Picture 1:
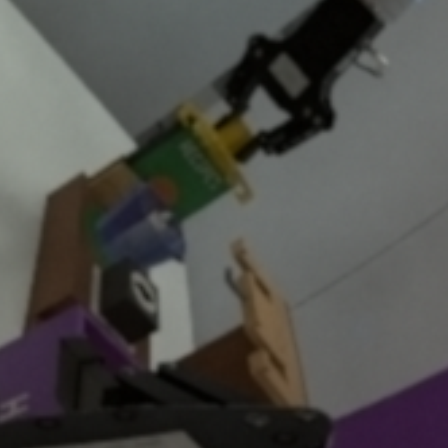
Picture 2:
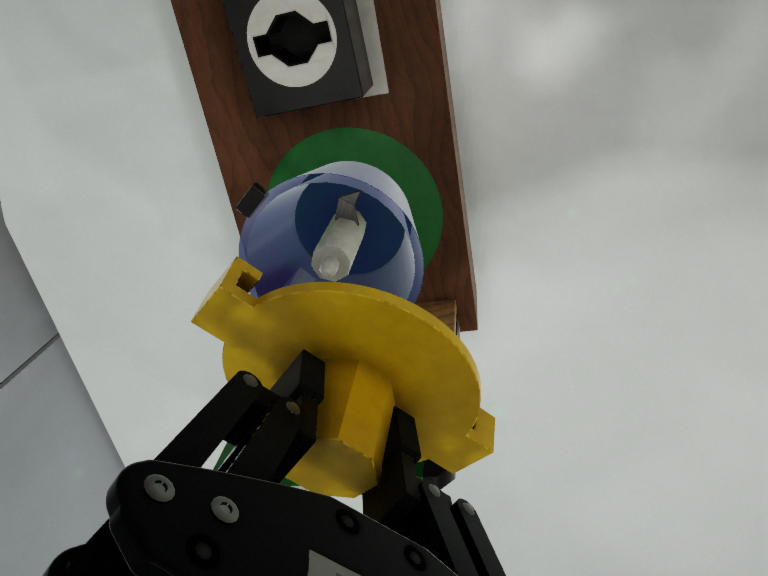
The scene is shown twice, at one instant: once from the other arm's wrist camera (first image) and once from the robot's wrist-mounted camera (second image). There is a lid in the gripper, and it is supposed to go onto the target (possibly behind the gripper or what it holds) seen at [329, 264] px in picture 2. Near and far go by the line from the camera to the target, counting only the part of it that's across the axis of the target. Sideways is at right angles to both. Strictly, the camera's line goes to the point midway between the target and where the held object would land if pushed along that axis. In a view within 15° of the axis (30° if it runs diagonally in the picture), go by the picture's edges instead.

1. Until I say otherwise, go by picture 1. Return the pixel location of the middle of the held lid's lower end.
(209, 158)
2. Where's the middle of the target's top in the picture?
(163, 218)
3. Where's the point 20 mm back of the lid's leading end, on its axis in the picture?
(230, 143)
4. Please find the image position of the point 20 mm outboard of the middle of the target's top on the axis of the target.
(184, 204)
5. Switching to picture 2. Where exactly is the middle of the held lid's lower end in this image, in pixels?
(357, 356)
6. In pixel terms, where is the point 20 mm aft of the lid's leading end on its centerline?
(341, 413)
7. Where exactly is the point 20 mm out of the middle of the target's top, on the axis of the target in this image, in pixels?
(317, 289)
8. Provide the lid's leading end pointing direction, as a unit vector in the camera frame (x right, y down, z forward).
[0.17, -0.65, 0.74]
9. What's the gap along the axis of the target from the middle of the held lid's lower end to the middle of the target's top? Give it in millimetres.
55.9 mm
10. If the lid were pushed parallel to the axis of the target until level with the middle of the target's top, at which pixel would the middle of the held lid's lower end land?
(382, 271)
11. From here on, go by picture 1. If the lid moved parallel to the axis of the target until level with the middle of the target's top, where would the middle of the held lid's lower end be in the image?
(149, 198)
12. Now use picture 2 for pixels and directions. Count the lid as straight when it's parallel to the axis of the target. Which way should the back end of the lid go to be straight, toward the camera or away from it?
Toward the camera, by 15°.
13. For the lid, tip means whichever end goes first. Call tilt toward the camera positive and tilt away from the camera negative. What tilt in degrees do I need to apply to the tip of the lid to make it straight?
-15°
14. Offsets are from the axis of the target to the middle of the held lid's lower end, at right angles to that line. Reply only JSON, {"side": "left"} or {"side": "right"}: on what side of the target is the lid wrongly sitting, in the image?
{"side": "right"}
